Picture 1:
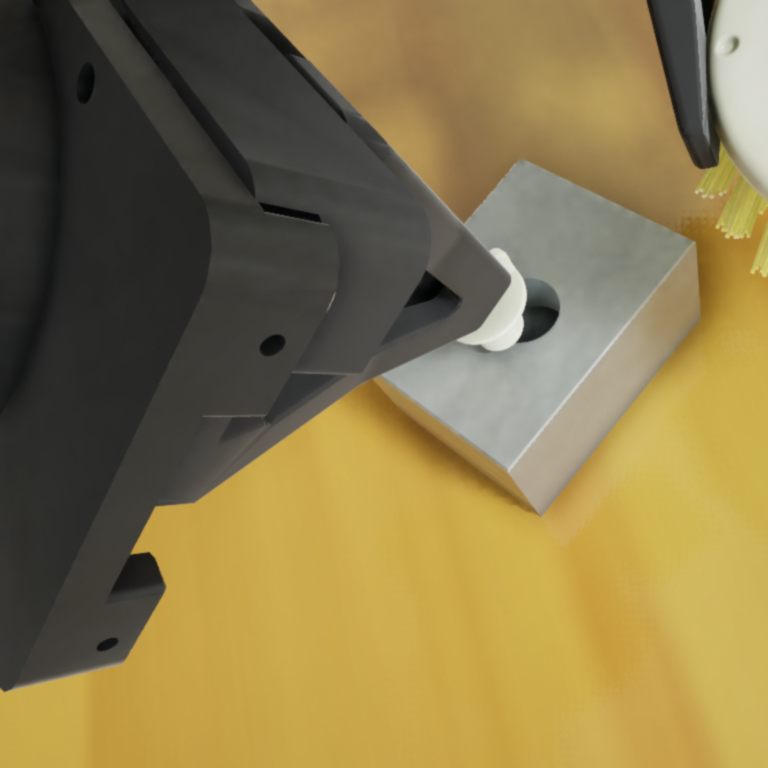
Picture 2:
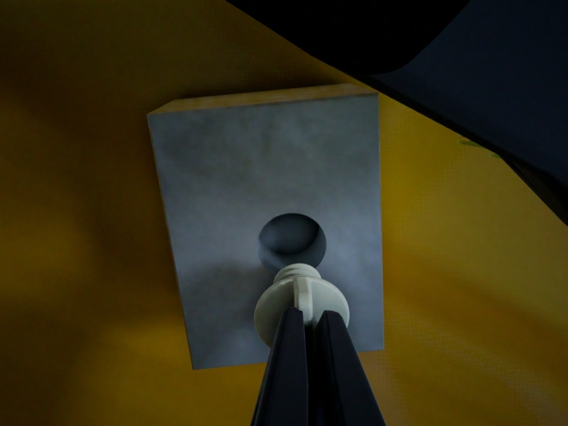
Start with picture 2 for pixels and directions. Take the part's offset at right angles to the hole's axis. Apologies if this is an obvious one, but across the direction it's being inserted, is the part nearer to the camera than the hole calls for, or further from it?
further
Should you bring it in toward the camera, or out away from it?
In toward the camera
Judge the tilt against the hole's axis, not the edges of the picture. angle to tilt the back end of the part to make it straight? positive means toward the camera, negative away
+4°
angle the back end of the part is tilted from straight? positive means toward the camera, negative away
-4°
